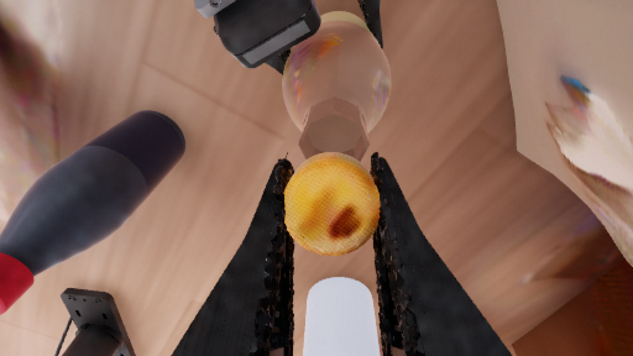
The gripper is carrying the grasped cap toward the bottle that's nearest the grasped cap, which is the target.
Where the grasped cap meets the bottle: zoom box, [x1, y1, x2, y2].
[210, 60, 400, 250]
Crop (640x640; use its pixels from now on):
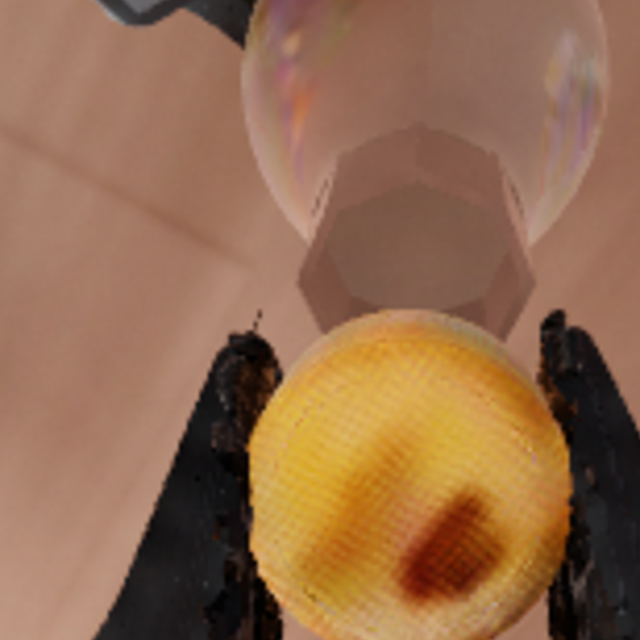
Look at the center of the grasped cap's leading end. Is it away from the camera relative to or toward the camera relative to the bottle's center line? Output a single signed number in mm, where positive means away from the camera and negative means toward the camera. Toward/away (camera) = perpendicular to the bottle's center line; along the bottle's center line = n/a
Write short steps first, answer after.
Leading end at (408, 452), bottle at (414, 283)
Gap along the axis ≈ 10.6 mm
Pushed straight on, it lands at (410, 401)
Its miss has a component of 117.8 px away from the camera
Scale that way ≈ 7.63 px/mm
Offset = 117.8 / 7.63 = 15.4 mm
So: 15.4
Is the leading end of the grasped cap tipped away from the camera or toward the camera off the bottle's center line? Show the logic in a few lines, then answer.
Leading end at (408, 452)
10 mm back along its center line: (406, 479)
If it were straight, that would be at (405, 509)
The difference has a component of 26.0 px toward the camera
At about 7.87 px/mm, that's 26.0 / 7.87 = 3.3 mm
Its back end leans asin(3.3 / 10) = 19° that way, so its leading end points away from the camera
So: Away
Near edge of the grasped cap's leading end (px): (414, 308)
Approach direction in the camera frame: [0.07, -0.53, 0.84]
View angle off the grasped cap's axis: 16°
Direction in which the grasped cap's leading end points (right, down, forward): [0.06, -0.22, 0.97]
